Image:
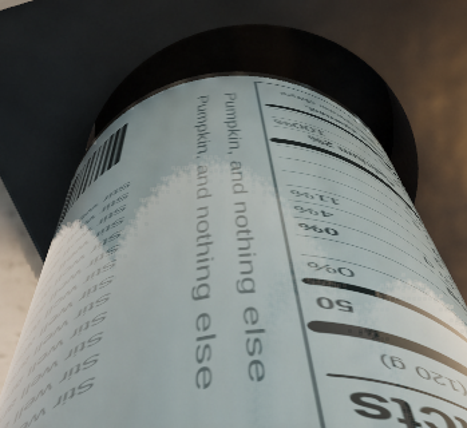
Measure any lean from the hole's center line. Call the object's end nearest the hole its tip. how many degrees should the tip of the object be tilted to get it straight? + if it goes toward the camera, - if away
+1.6°
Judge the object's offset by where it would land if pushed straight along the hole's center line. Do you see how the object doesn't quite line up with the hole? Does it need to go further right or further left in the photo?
It needs to go further right.
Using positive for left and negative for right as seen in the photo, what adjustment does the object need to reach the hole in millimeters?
-4.8 mm
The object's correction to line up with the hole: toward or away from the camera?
Toward
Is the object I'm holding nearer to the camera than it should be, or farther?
It's farther than it should be.
